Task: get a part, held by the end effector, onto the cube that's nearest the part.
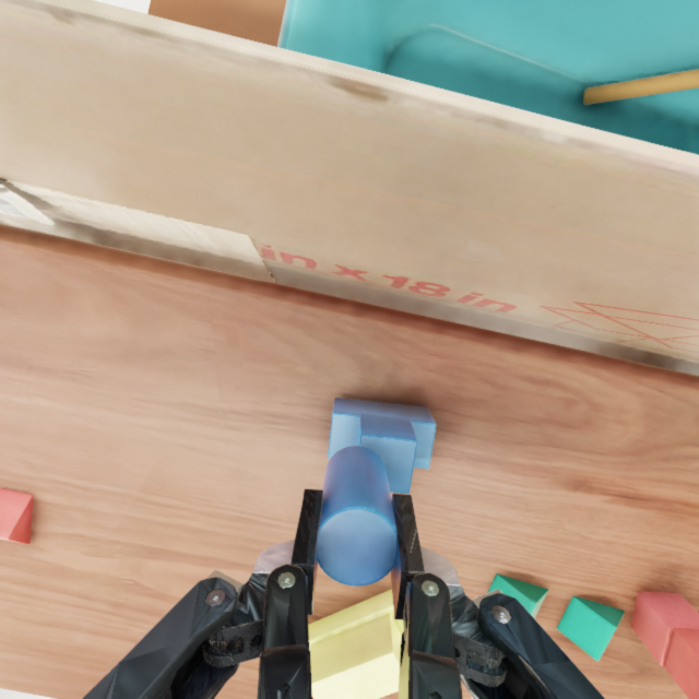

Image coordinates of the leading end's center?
[355, 474]
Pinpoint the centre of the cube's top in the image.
[385, 464]
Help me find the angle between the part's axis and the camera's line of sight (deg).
23
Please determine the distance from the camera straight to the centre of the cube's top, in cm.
21.5 cm
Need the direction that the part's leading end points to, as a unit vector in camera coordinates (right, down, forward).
[0.01, -0.11, 0.99]
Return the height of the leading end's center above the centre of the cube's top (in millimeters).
5.4
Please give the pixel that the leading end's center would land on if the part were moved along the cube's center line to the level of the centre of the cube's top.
[355, 468]
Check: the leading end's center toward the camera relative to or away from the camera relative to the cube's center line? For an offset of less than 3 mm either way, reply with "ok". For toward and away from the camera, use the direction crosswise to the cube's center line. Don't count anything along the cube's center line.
ok
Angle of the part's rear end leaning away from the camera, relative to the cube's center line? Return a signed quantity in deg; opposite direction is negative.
-5
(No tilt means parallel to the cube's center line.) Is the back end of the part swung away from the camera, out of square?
No
